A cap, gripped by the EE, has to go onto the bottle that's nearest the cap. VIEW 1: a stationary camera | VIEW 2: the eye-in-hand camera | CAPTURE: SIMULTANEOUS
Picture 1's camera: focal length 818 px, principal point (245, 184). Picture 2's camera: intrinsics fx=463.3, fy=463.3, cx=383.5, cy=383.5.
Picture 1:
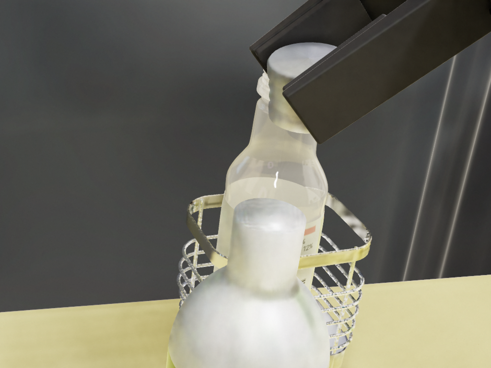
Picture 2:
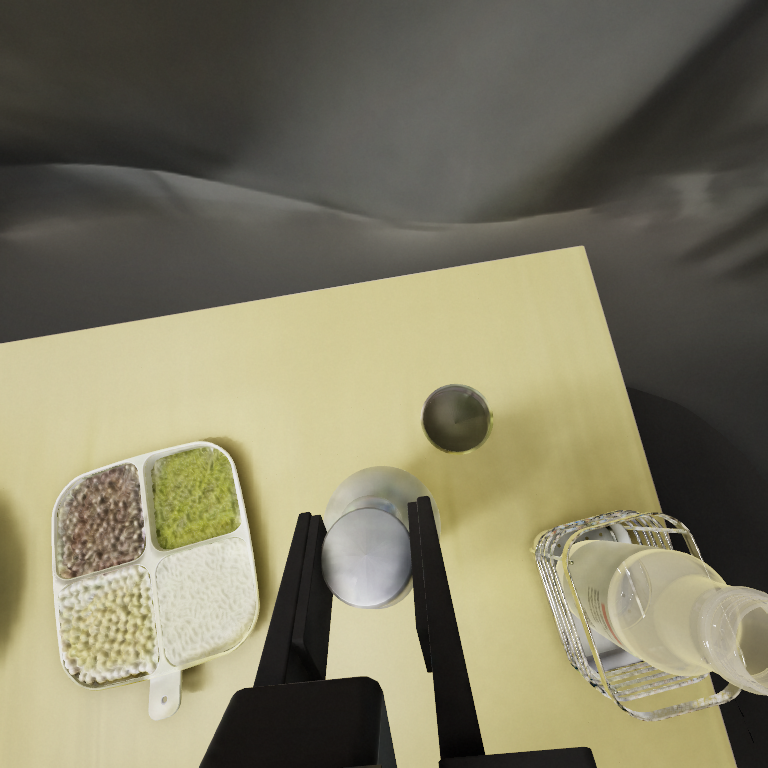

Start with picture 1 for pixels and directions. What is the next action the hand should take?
Tilt the cap's back end 9° right and 7° to the far side, pivoting on its leading end. Shift the cap 8.1 mm left and 9.4 mm to the near side. Then guide it straight on.
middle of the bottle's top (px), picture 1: (270, 215)
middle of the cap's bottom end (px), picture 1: (309, 115)
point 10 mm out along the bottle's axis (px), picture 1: (273, 192)
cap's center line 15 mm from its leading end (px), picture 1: (309, 77)
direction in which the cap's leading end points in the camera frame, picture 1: [0.04, 0.84, 0.55]
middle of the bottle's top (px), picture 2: (369, 527)
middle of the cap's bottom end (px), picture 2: (377, 562)
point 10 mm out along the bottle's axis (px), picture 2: (367, 528)
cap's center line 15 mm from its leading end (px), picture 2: (370, 557)
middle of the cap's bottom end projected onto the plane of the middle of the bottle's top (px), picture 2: (385, 553)
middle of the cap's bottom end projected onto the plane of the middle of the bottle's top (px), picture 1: (293, 207)
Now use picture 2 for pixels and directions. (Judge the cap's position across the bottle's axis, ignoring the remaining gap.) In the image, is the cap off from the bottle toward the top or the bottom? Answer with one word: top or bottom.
bottom
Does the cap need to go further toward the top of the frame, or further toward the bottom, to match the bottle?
Further toward the top
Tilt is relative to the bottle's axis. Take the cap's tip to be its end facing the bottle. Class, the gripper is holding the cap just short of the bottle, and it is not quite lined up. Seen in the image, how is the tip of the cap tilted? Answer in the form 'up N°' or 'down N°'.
down 10°
